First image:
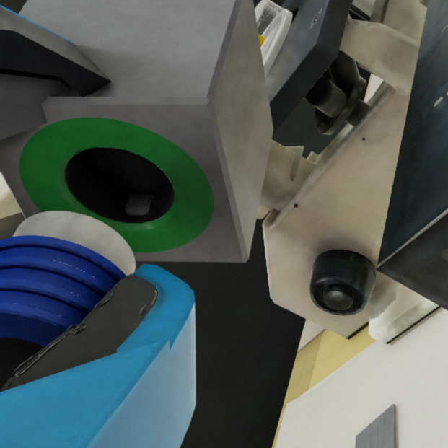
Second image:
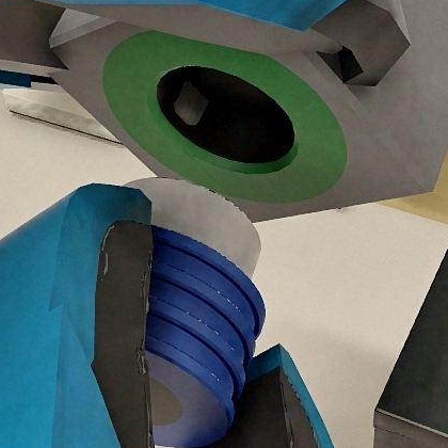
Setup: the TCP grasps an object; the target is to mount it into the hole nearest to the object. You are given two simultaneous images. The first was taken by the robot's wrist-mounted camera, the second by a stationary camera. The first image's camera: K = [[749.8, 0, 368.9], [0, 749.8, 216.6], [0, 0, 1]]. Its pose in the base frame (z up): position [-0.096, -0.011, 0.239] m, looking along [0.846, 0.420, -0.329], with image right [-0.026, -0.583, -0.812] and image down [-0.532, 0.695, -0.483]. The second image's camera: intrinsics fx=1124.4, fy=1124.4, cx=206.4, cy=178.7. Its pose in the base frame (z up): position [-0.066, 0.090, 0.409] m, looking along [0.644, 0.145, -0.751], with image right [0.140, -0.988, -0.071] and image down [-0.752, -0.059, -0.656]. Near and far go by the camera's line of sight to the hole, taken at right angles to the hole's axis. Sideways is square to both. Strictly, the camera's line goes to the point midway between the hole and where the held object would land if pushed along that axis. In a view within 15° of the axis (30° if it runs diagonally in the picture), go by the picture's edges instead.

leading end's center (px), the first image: (76, 252)
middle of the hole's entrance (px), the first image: (117, 190)
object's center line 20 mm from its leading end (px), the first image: (51, 308)
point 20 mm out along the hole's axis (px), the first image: (100, 240)
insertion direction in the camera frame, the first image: [0.03, -0.73, 0.68]
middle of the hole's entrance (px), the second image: (221, 121)
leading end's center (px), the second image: (186, 224)
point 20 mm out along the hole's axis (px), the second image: (187, 192)
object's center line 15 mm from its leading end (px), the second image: (162, 285)
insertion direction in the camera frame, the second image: [0.37, -0.78, 0.50]
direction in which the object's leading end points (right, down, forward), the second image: [0.30, -0.77, 0.57]
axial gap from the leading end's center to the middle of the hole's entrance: 0.0307 m
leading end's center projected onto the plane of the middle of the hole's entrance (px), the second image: (239, 110)
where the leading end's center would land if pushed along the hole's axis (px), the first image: (106, 173)

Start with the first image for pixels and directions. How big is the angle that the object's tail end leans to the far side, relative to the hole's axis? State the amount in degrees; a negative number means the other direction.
-5

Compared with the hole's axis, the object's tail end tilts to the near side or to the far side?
near side

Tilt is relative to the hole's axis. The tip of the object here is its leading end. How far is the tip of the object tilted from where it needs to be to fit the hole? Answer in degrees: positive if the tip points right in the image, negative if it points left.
+3°

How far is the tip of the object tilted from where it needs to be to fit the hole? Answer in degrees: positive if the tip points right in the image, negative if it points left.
+3°

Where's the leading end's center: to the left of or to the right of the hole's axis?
left

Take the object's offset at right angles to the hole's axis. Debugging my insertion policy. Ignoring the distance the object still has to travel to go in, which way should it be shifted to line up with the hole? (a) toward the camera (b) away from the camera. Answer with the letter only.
b

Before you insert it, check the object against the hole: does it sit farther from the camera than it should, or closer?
Closer

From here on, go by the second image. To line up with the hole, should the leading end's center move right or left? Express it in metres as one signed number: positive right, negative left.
-0.0026

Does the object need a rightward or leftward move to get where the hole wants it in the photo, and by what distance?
Leftward, 2.6 mm
